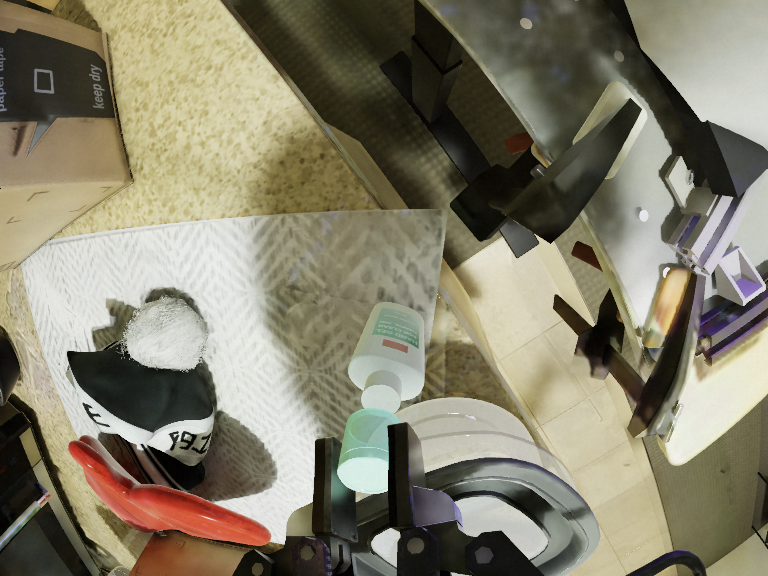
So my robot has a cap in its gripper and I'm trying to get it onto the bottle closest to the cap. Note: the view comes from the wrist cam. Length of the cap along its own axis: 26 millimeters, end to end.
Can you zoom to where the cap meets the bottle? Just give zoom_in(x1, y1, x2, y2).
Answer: zoom_in(320, 350, 470, 500)
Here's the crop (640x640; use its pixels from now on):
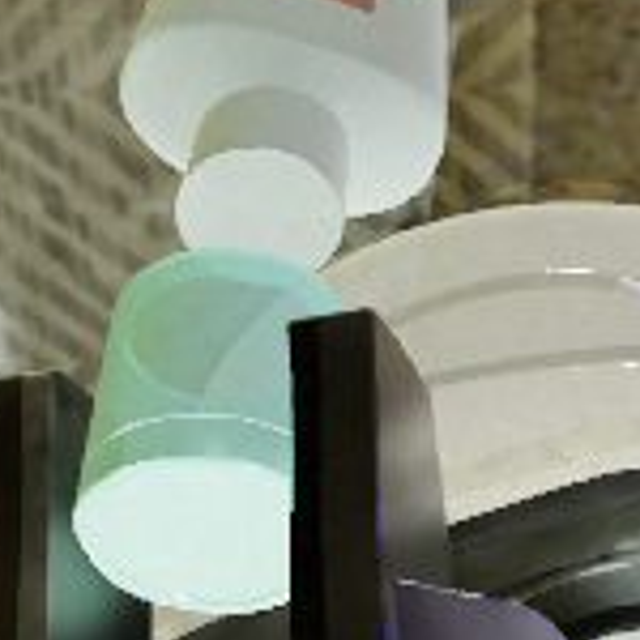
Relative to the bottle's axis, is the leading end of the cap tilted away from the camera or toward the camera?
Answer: Toward
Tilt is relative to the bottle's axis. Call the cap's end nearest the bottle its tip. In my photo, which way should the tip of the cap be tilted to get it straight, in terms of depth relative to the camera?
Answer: Away from the camera
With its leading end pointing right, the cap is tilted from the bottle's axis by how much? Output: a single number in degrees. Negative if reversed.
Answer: -4
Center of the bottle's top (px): (259,218)
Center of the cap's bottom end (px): (231,330)
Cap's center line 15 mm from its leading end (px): (218,449)
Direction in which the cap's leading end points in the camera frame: [0.05, -0.40, 0.91]
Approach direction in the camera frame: [0.10, -0.29, 0.95]
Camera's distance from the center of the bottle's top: 16.7 cm
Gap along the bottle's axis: 19 mm
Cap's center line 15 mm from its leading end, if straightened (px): (210,434)
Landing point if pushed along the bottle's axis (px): (254,217)
